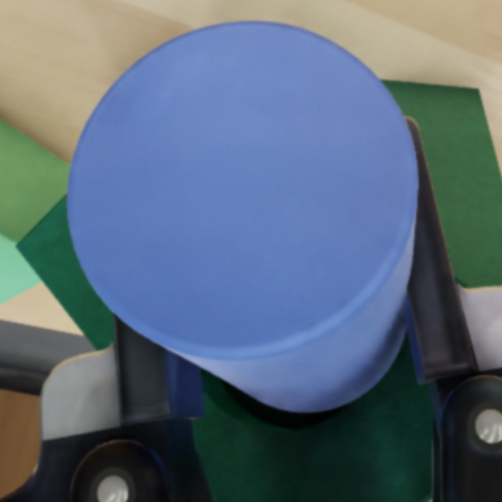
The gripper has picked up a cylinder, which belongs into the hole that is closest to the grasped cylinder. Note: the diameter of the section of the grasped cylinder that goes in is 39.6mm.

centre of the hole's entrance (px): [281, 315]
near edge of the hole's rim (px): [380, 358]
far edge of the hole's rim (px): [191, 277]
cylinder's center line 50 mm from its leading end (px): [274, 229]
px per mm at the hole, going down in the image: 5.0
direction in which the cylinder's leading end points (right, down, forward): [0.07, 0.40, 0.91]
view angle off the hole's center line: 19 deg
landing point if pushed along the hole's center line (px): [317, 310]
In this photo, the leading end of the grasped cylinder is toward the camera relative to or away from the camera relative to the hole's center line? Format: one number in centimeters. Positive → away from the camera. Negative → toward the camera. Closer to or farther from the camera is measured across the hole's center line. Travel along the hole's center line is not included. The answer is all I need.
-0.66
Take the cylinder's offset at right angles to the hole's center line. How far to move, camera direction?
6.6 mm away from the camera.
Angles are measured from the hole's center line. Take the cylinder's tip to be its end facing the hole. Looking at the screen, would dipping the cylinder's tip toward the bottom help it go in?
No
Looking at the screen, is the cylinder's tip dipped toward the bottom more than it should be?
Yes
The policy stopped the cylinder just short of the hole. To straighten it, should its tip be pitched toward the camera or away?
Its tip should be pitched toward the camera.
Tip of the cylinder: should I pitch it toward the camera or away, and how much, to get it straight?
Toward, 8°
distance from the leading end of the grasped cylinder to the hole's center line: 0.76 cm
